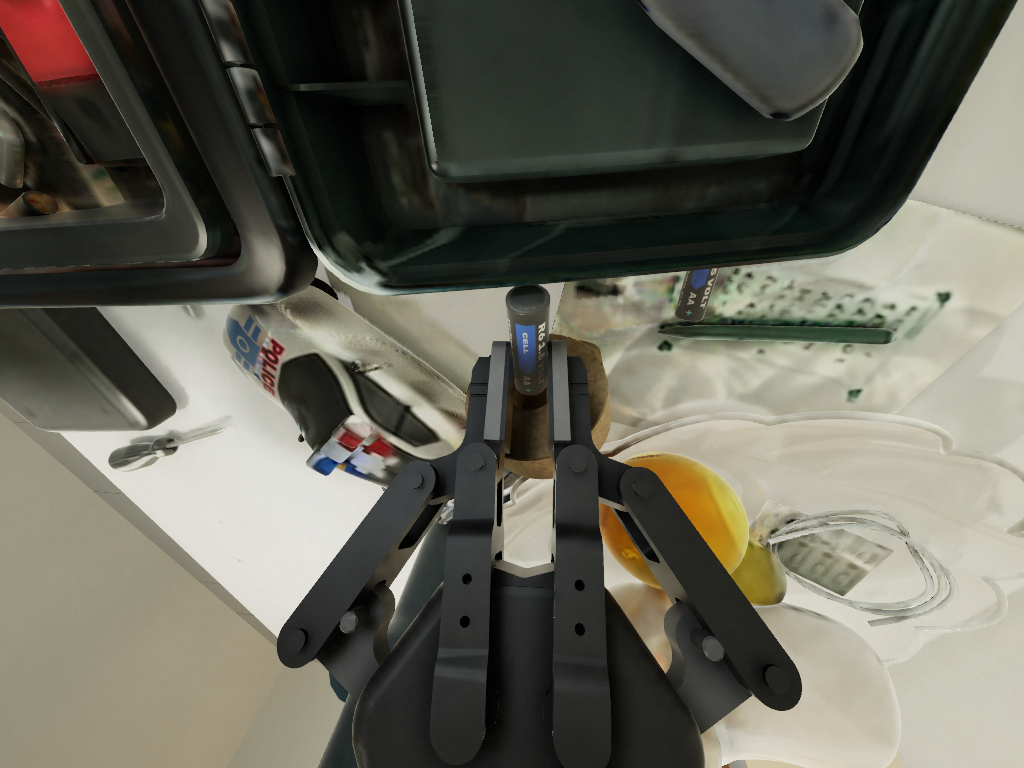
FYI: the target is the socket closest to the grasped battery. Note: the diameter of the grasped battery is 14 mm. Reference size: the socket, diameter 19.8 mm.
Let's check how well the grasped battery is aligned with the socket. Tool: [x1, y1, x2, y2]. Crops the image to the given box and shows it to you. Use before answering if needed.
[440, 280, 590, 430]
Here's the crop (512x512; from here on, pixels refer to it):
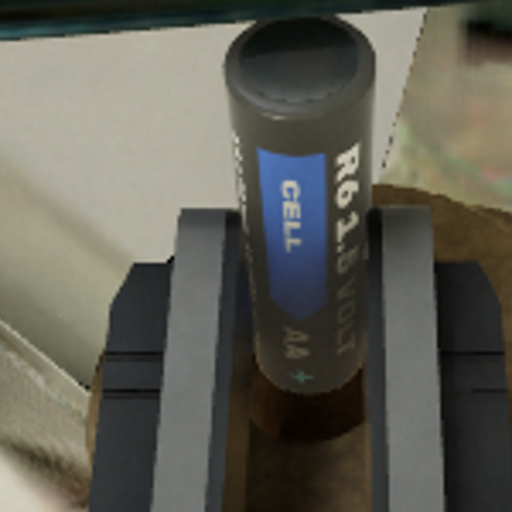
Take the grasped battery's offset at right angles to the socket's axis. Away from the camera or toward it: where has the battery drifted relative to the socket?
Away from it
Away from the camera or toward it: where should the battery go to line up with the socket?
Toward it
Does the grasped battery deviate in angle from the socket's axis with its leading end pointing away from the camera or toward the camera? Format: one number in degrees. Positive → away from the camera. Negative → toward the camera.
5
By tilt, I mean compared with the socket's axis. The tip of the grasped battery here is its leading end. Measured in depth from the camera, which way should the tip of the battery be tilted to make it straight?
Toward the camera
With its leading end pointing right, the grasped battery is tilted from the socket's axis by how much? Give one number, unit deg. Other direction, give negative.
-12
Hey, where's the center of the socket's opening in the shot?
(314, 374)
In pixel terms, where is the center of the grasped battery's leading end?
(310, 352)
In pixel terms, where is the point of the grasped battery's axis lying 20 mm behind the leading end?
(306, 256)
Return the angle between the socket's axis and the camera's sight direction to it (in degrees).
34°
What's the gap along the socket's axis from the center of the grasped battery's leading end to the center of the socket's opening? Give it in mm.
1.5 mm
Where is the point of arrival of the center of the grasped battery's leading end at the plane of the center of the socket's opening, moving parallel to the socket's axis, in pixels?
(312, 358)
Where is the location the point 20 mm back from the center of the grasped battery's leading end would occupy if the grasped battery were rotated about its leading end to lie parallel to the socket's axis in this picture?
(266, 260)
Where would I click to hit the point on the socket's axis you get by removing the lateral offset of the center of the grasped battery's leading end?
(311, 368)
